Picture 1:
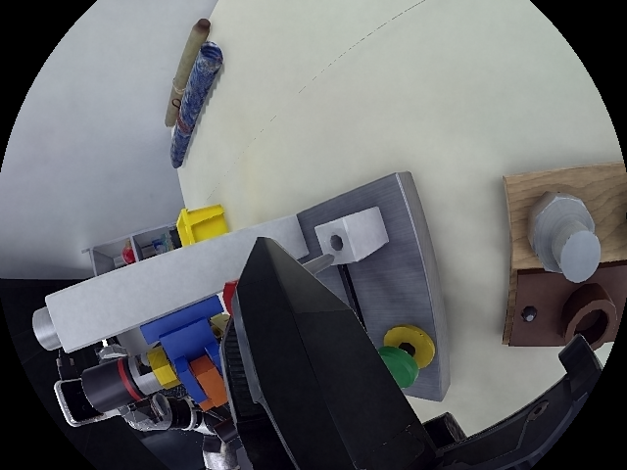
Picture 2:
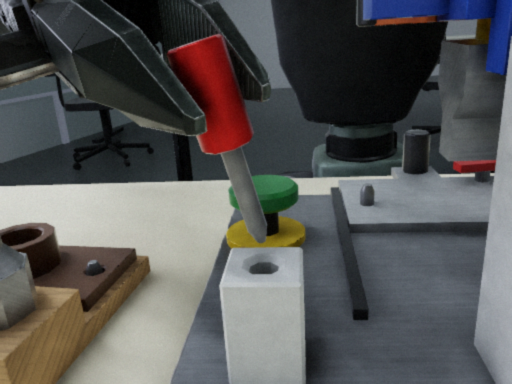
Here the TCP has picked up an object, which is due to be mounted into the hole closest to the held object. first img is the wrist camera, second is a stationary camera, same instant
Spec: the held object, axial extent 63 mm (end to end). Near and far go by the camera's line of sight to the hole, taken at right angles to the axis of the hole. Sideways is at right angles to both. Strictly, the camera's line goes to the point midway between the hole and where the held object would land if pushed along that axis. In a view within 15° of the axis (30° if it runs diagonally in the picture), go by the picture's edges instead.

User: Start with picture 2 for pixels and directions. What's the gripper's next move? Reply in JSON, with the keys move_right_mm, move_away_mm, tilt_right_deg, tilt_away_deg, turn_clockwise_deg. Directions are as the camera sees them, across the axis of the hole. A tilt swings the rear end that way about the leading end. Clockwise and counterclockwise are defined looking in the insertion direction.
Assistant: {"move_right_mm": 0.0, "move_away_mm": -6.0, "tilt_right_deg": 14, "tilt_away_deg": 2, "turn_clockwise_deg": 0}
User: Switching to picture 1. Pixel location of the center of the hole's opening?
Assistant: (334, 244)
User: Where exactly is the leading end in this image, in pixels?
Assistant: (332, 257)
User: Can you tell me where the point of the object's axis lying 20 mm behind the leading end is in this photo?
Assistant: (311, 268)
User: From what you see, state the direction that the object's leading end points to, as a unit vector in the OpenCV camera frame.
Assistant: [0.56, -0.17, 0.81]
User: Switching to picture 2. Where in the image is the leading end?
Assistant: (262, 241)
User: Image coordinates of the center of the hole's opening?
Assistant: (263, 263)
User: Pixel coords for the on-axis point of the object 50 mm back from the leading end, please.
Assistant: (210, 88)
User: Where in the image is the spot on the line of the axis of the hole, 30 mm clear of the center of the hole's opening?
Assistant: (258, 170)
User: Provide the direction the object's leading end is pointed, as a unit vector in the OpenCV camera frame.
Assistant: [0.30, 0.89, 0.35]
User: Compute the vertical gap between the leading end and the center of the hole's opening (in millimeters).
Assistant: 5 mm
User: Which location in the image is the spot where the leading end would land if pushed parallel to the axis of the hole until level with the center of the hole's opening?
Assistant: (263, 254)
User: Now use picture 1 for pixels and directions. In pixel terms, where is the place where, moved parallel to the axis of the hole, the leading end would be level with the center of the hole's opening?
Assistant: (338, 254)
